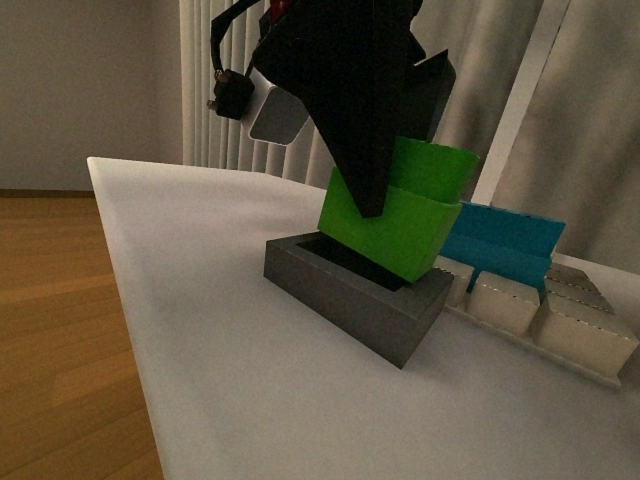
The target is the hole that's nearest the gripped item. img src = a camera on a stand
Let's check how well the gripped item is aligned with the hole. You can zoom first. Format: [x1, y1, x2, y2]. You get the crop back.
[270, 120, 510, 360]
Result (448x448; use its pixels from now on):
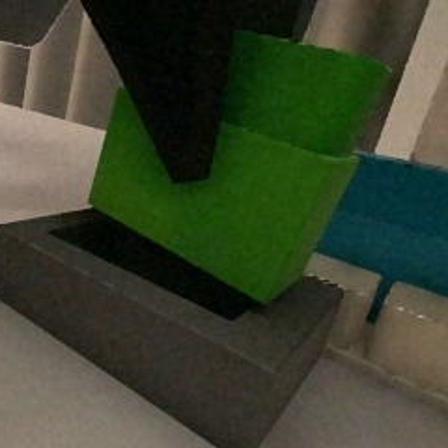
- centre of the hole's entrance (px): [156, 257]
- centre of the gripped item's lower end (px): [188, 238]
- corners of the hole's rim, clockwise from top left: [45, 231], [108, 217], [279, 286], [232, 322]
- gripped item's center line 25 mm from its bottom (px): [217, 162]
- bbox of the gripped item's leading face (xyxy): [85, 194, 300, 306]
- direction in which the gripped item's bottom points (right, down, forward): [-0.25, 0.89, 0.38]
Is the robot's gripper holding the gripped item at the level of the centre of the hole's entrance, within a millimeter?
no
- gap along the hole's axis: 7 mm
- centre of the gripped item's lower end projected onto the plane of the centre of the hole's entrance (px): [183, 261]
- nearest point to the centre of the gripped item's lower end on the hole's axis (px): [161, 235]
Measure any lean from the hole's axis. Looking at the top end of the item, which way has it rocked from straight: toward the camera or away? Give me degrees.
Toward the camera, 3°
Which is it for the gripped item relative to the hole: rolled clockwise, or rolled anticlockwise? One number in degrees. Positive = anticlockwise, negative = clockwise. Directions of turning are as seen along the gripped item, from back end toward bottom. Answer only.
0
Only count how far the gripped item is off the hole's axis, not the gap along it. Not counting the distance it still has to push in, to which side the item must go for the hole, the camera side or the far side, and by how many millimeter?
To the camera side, 3 mm.
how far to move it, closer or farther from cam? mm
closer, 3 mm
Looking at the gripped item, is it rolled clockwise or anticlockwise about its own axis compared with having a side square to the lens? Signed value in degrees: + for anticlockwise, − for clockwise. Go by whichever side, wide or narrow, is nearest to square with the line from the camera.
-23
